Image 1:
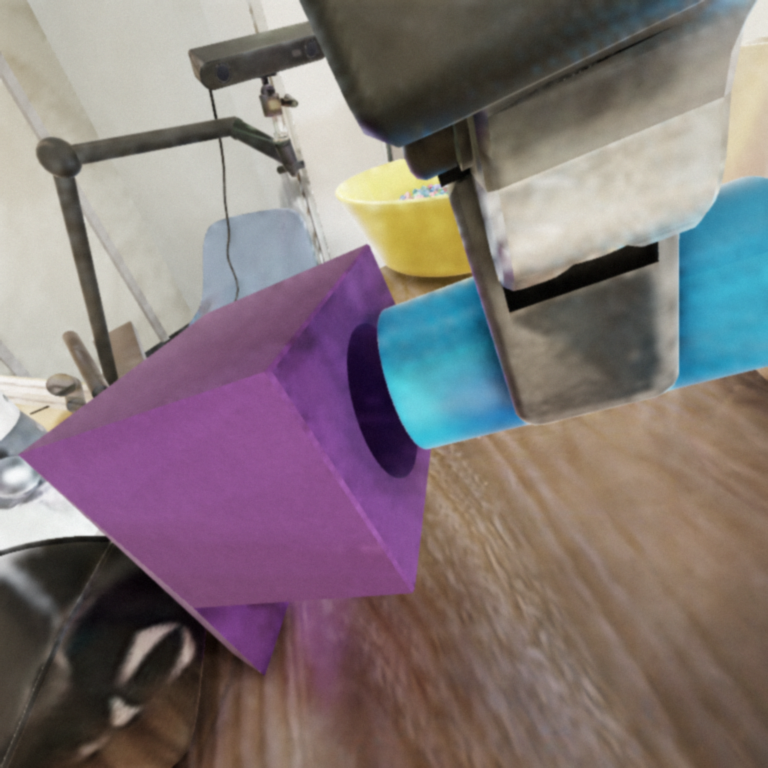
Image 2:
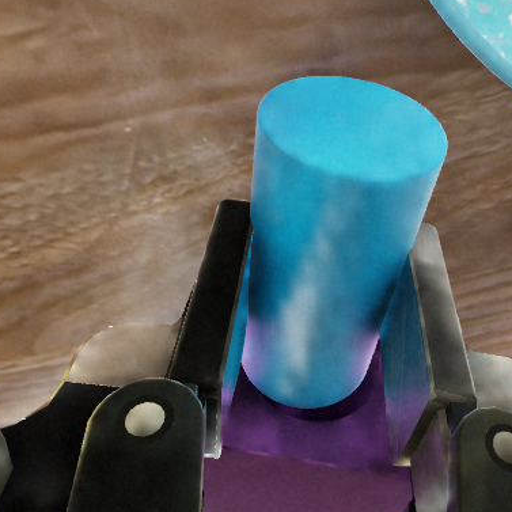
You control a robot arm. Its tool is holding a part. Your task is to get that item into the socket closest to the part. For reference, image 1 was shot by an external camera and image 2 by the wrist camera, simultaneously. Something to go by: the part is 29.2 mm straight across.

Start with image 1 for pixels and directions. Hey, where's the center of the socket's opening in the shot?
[387, 398]

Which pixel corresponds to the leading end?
[406, 379]

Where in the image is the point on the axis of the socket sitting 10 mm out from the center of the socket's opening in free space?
[433, 386]

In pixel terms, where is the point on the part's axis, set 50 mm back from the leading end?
[689, 292]

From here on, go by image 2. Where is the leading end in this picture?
[305, 349]

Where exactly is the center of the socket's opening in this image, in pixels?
[314, 356]

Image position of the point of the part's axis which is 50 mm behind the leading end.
[343, 171]

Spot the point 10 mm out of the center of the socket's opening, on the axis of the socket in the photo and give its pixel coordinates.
[323, 331]

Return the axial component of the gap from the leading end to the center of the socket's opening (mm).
4.5 mm

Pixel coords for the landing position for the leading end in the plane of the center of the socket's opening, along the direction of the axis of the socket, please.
[301, 360]

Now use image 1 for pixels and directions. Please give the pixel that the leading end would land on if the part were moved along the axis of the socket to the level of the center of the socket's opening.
[386, 384]

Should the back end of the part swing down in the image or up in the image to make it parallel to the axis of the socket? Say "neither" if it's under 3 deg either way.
neither

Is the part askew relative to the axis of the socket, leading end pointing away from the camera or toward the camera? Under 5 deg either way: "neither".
neither

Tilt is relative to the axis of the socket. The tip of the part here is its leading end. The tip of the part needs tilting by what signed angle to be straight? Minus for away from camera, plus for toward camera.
-3.6°

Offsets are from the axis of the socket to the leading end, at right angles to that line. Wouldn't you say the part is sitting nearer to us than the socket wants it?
No

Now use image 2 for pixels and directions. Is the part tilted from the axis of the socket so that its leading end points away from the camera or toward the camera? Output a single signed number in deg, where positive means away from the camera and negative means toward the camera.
0.0

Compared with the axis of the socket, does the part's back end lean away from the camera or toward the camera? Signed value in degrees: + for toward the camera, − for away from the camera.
0.0

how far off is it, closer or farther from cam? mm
closer, 2.2 mm

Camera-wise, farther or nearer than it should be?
Nearer

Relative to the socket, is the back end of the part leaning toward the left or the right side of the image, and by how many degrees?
Toward the left side, 3.8 degrees

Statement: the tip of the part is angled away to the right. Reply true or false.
true
